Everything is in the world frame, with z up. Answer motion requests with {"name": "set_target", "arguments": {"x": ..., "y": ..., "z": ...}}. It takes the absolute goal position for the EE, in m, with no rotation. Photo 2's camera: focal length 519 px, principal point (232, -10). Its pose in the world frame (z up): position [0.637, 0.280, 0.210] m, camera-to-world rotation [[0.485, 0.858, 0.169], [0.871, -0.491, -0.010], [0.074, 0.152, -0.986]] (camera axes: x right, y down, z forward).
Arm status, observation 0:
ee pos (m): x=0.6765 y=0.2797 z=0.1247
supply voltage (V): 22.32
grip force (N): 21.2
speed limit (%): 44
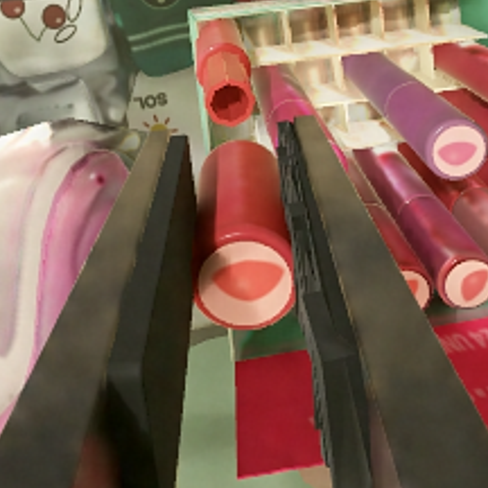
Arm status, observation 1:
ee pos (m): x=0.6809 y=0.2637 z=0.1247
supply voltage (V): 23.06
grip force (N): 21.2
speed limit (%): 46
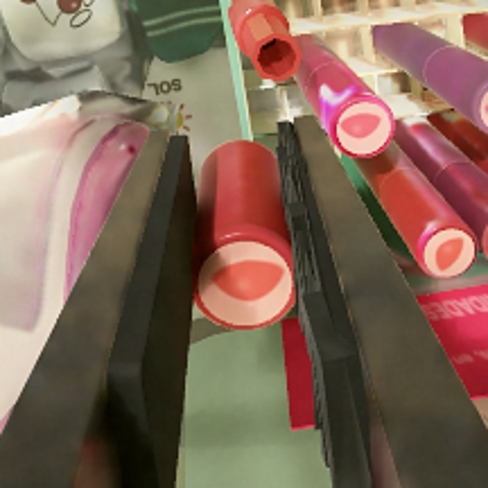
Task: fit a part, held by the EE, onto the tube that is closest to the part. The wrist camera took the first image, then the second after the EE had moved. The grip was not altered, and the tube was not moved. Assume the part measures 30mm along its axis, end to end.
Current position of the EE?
x=0.6809 y=0.2637 z=0.1247
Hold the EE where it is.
{"name": "set_target", "arguments": {"x": 0.6809, "y": 0.2637, "z": 0.1247}}
